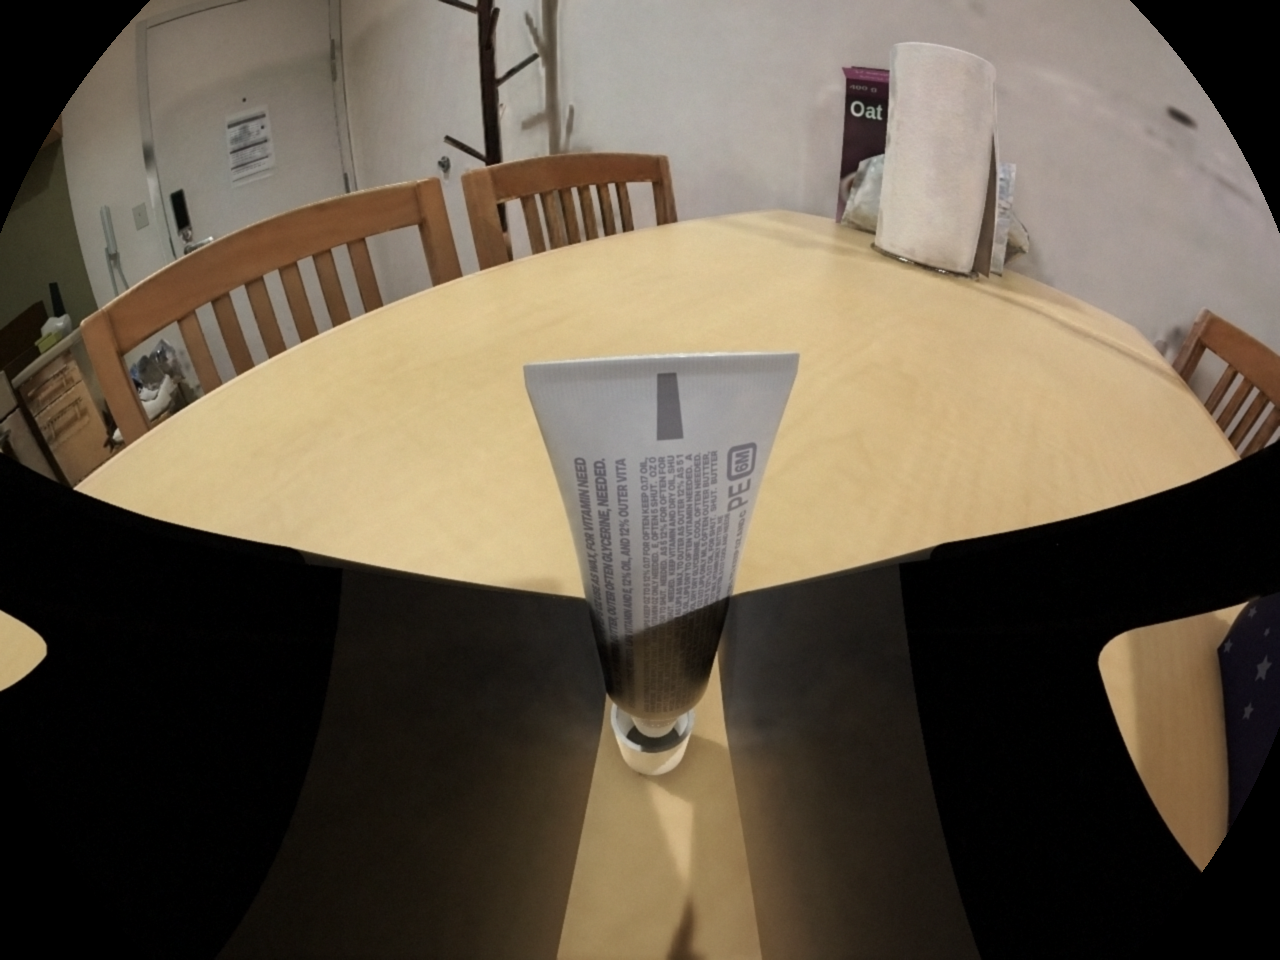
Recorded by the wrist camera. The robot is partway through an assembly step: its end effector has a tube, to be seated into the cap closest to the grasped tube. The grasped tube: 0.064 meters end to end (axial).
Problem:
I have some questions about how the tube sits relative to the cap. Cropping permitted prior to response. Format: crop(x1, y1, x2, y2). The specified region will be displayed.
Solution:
crop(540, 560, 770, 790)
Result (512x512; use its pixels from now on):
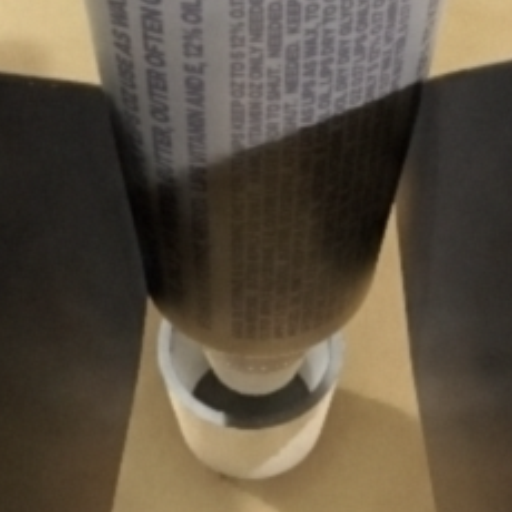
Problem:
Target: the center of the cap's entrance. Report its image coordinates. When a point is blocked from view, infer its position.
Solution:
(250, 344)
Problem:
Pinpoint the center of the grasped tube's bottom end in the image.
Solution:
(255, 360)
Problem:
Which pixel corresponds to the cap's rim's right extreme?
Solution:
(330, 344)
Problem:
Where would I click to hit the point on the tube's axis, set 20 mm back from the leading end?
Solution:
(261, 223)
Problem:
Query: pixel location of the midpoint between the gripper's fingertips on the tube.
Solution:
(261, 148)
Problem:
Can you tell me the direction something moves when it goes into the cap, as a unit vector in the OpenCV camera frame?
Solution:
[0.02, 0.77, 0.63]
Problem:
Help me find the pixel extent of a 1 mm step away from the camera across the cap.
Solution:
11.1
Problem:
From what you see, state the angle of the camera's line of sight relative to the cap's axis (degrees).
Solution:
22
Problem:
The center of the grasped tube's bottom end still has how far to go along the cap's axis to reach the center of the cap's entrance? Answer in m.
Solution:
0.0012 m
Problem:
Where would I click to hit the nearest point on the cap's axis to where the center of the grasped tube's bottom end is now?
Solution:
(250, 338)
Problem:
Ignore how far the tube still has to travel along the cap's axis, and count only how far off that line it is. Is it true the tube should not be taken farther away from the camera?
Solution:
No
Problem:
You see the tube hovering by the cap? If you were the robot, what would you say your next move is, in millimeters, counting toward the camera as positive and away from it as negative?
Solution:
-1.9 mm
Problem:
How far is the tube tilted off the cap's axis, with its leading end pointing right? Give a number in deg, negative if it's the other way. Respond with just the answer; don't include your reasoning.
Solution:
-1
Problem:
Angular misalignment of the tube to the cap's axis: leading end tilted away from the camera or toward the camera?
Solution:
Toward
